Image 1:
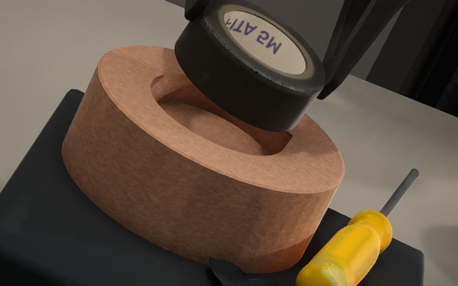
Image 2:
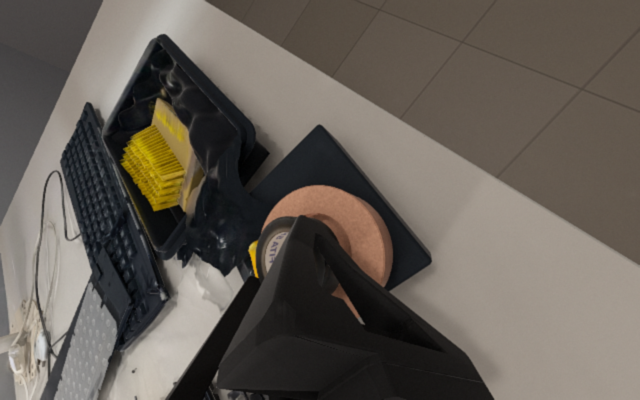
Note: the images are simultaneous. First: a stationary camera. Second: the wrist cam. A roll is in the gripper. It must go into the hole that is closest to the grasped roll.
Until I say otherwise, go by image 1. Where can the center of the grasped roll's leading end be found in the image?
x=241, y=84
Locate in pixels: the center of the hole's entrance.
x=223, y=115
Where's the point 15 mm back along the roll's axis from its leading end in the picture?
x=265, y=49
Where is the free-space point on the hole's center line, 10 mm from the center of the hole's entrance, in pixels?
x=235, y=89
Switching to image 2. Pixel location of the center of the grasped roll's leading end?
x=305, y=260
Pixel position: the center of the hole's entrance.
x=313, y=254
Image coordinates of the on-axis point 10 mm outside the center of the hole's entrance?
x=305, y=255
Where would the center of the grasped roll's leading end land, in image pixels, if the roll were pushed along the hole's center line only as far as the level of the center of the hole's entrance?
x=314, y=258
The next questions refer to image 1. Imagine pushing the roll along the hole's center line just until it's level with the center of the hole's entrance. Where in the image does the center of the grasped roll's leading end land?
x=227, y=113
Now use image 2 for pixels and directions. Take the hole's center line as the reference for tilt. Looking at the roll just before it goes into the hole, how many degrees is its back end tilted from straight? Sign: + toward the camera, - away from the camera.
-9.2°
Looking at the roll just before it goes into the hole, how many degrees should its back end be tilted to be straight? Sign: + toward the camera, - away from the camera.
+9.2°
